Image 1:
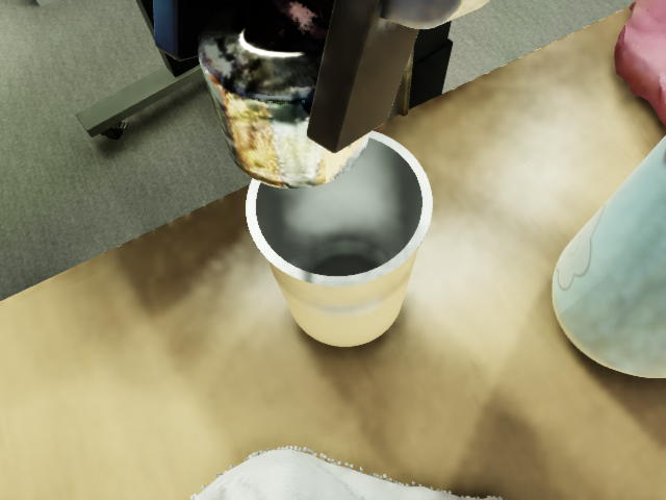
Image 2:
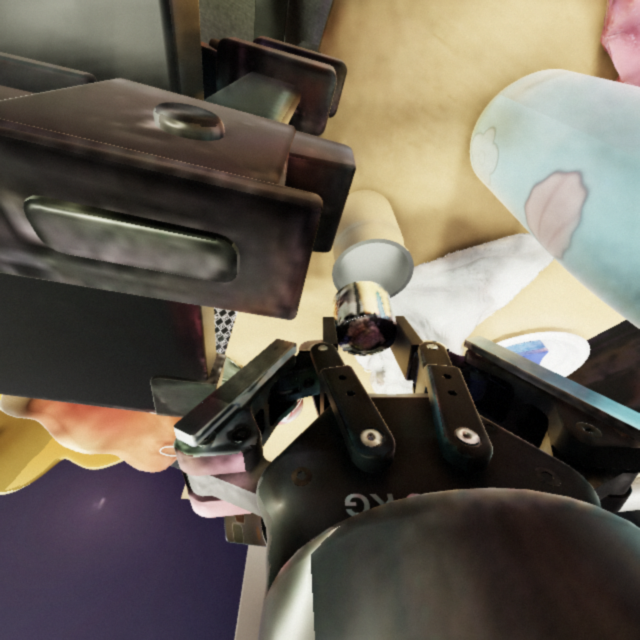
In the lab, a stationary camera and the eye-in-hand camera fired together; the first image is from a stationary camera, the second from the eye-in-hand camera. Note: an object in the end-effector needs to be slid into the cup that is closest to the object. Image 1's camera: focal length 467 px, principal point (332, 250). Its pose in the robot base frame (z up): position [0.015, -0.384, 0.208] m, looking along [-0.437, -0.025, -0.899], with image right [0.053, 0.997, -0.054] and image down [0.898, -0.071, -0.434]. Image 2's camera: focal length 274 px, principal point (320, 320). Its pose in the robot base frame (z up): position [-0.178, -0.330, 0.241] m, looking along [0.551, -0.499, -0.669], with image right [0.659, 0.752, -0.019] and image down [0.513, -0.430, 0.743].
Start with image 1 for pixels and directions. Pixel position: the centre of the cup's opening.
(338, 200)

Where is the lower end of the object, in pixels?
(297, 130)

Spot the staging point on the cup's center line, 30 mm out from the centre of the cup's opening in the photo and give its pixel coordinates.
(333, 137)

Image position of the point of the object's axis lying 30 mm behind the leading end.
(286, 29)

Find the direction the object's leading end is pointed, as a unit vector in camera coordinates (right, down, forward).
[0.01, 0.47, 0.88]

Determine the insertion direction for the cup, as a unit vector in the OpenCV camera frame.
[0.05, 0.43, 0.90]

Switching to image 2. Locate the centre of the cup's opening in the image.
(372, 274)

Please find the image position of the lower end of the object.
(360, 303)

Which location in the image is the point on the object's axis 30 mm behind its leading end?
(365, 337)

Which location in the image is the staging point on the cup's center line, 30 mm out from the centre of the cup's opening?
(377, 303)

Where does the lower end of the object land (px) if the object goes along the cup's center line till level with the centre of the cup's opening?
(357, 276)

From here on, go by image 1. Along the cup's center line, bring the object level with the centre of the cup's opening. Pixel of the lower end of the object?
(308, 189)

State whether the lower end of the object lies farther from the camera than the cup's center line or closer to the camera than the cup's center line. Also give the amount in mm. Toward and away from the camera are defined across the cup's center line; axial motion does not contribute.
Farther, 5.5 mm

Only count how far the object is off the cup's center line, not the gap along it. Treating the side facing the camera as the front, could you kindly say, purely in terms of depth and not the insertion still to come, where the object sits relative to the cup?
Behind it

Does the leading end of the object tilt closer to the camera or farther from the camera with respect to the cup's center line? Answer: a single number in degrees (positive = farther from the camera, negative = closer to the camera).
-2

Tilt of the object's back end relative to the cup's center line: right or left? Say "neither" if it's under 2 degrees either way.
Right

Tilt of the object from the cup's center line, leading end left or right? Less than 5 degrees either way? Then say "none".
none
